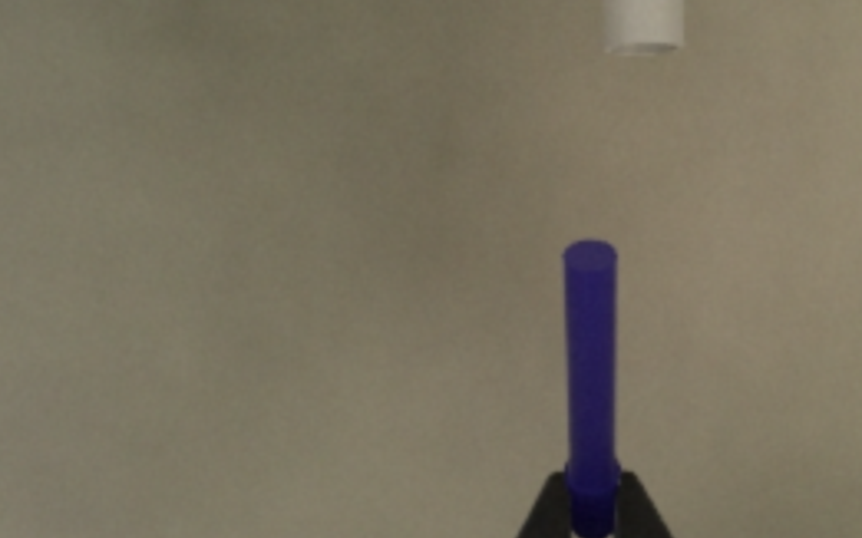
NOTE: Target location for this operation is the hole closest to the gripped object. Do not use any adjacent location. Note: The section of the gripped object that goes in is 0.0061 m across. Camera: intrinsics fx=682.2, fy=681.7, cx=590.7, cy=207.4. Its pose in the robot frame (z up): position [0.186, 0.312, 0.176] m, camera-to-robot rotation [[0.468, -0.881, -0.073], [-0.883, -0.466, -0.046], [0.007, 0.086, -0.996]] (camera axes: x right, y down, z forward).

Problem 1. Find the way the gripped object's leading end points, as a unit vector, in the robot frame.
[0.78, 0.43, 0.46]
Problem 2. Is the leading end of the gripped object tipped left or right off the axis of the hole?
right
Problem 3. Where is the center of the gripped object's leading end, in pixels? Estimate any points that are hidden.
(589, 255)
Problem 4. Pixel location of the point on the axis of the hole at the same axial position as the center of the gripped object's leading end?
(647, 257)
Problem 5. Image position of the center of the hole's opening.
(643, 49)
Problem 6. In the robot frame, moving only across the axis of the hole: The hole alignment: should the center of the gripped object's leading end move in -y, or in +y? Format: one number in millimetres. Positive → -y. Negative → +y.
5
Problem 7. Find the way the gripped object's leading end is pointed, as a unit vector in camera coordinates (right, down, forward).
[-0.01, -0.85, -0.53]
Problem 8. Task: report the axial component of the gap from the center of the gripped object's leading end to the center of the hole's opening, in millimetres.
22 mm
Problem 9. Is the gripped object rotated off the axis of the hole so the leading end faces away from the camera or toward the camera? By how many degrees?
toward, 28°
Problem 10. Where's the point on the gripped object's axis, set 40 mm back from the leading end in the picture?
(592, 485)
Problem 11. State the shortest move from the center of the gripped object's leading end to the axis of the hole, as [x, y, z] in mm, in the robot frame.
[2.9, -5.2, 2.9]
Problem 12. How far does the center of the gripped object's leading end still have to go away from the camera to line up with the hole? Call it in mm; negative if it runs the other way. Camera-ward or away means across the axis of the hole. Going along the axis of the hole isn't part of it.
-3
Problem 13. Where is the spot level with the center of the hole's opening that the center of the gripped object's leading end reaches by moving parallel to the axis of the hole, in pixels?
(585, 54)
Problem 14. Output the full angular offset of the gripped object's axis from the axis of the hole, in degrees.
28°
